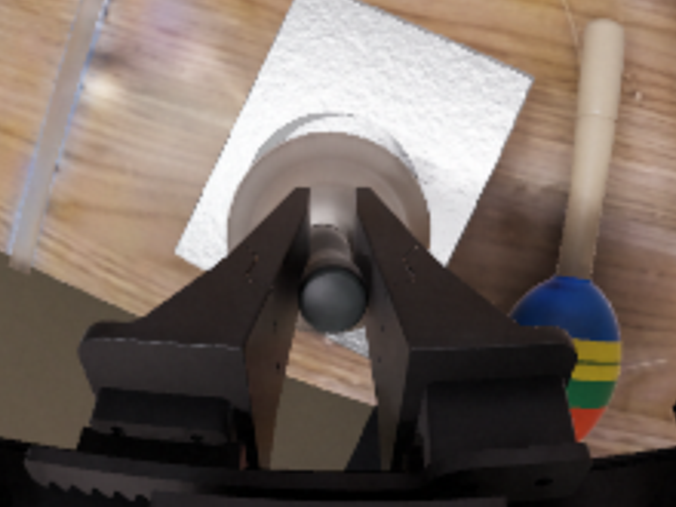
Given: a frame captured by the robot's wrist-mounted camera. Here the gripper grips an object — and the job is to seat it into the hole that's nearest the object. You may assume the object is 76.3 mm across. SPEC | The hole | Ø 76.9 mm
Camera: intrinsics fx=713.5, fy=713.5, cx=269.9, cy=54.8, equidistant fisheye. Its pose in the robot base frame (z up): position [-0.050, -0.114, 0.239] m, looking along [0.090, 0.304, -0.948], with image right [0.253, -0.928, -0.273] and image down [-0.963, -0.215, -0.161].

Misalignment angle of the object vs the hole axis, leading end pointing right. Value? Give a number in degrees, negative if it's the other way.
-12
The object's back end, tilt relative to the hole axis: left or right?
Right
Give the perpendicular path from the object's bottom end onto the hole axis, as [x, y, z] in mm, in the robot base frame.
[8.1, 8.5, 0.0]
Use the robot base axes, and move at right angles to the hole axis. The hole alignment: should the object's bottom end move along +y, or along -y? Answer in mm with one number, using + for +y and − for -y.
+8.5
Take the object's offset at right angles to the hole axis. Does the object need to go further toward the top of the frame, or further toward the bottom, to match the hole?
Further toward the top
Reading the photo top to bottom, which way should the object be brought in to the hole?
Toward the top
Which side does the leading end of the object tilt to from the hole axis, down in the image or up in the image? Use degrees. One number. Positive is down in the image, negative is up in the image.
-1
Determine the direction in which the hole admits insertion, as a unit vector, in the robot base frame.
[0.00, 0.00, -1.00]
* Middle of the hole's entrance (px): (329, 203)
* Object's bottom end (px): (328, 233)
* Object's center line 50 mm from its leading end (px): (329, 250)
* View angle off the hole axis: 11 degrees
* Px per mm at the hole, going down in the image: 2.4
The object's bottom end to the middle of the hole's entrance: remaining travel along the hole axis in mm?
Unclear when looking along the axis: probably 11 to 42 mm. A look from the side would help.
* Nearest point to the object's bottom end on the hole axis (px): (312, 206)
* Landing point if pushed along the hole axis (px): (343, 227)
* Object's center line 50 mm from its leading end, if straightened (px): (296, 247)
